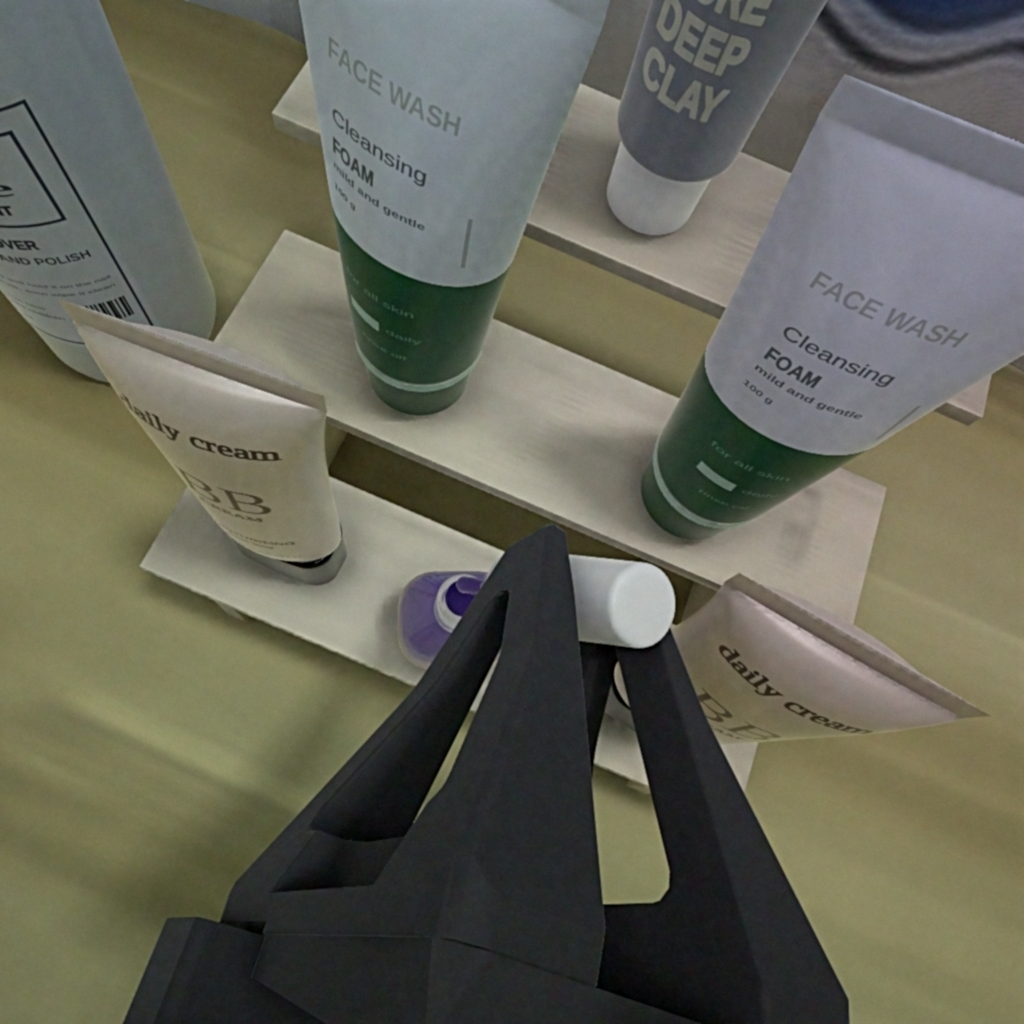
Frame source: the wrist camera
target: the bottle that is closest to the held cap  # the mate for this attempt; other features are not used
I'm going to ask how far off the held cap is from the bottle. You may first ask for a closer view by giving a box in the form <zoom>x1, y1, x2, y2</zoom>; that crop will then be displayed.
<zoom>400, 530, 500, 630</zoom>
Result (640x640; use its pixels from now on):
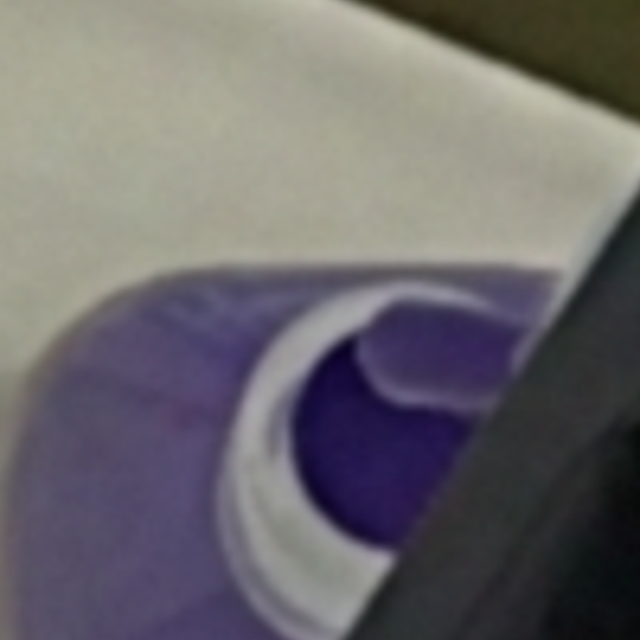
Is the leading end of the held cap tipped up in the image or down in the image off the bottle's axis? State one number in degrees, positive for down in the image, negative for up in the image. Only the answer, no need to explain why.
-14
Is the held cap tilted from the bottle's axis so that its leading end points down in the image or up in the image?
Up
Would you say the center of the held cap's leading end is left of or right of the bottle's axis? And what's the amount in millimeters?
Left, 1 mm
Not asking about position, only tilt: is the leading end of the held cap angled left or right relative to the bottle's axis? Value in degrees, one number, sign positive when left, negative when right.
+23
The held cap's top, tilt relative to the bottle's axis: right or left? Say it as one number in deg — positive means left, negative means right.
-23
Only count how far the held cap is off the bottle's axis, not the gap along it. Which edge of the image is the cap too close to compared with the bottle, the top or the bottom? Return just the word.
top
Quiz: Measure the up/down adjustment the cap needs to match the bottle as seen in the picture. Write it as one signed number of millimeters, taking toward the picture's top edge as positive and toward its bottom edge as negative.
-3 mm
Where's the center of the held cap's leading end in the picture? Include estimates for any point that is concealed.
[392, 346]
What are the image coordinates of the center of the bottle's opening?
[410, 434]
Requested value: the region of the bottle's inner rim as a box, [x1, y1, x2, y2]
[291, 319, 527, 551]
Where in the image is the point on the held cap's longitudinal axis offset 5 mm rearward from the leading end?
[452, 353]
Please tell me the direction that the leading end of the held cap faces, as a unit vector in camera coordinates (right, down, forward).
[-0.50, 0.03, 0.87]
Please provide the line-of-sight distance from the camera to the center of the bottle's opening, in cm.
19.1 cm
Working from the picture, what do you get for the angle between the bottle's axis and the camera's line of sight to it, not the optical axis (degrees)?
12°
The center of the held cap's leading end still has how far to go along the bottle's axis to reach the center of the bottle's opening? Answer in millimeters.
Can't tell exactly when looking along the axis: roughly 0 to 7 mm. A look from the side would settle it.
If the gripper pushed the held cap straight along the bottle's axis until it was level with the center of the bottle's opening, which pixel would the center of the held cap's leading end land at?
[387, 362]
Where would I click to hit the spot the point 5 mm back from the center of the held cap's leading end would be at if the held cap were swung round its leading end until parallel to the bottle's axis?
[401, 315]
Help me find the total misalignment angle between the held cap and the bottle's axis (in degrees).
27°
